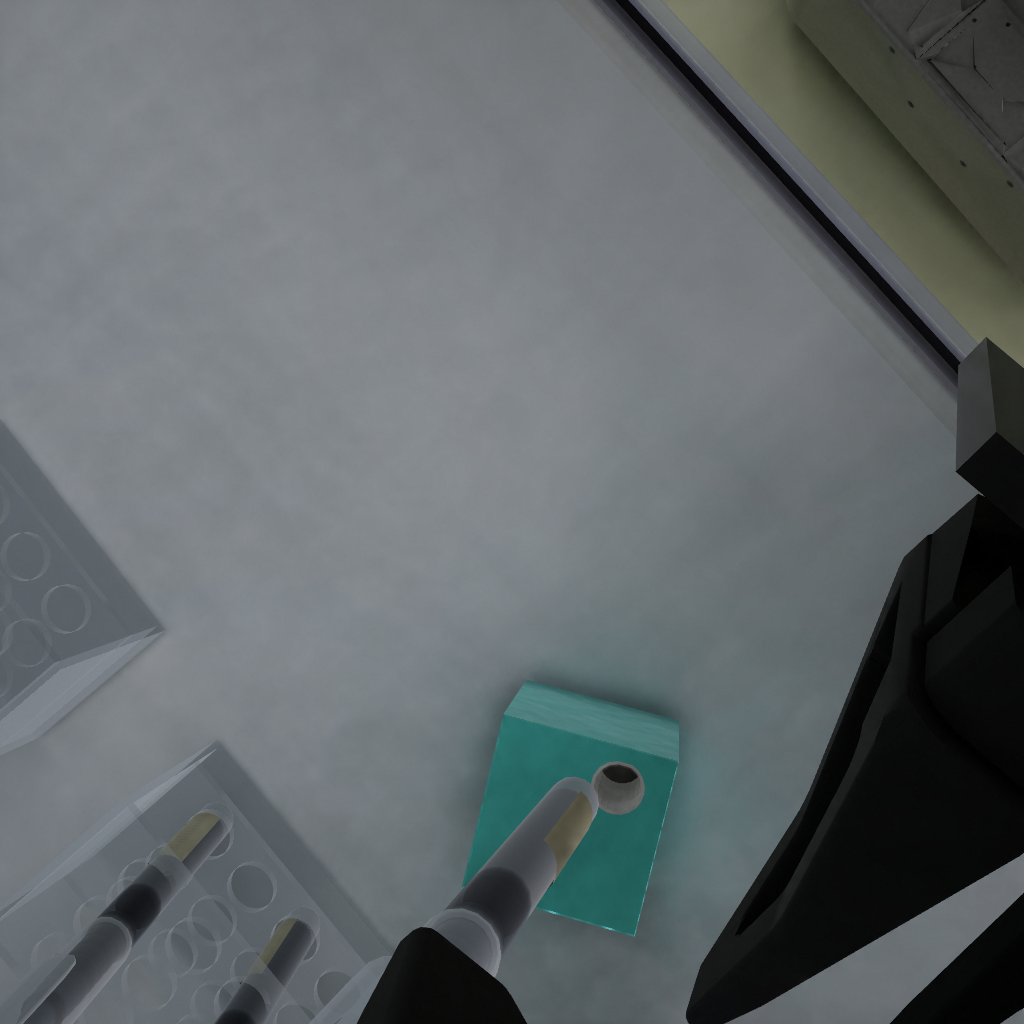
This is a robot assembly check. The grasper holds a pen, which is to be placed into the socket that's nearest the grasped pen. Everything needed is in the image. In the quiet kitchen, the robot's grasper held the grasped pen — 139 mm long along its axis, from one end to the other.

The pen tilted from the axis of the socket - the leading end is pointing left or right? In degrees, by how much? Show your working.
Leading end at (576, 798)
50 mm back along its center line: (516, 876)
If it were straight, that would be at (549, 890)
The difference has a component of 33.3 px left
At about 6.55 px/mm, that's 33.3 / 6.55 = 5.1 mm
Its tail end leans asin(5.1 / 50) = 6° that way, so its leading end points right
Answer: right, 6°
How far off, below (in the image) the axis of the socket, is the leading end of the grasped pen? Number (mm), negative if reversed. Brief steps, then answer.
Leading end at (576, 798), socket at (617, 787)
Gap along the axis ≈ 40.2 mm
Pushed straight in, it lands at (591, 748)
Its miss has a component of 37.8 px up in the image
Scale that way ≈ 4.41 px/mm
Offset = 37.8 / 4.41 = 8.6 mm
Answer: -8.6
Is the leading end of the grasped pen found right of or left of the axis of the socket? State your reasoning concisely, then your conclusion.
Leading end at (576, 798), socket at (617, 787)
Gap along the axis ≈ 40.2 mm
Pushed straight in, it lands at (591, 748)
Its miss has a component of 26.2 px left
Scale that way ≈ 4.47 px/mm
Offset = 26.2 / 4.47 = 5.9 mm
Answer: left
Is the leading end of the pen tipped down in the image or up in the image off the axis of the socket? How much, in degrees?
down, 2°
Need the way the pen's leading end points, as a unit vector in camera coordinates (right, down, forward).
[0.23, -0.01, 0.97]
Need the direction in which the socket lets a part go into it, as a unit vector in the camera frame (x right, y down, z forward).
[0.13, -0.05, 0.99]
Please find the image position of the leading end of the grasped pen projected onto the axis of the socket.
(606, 843)
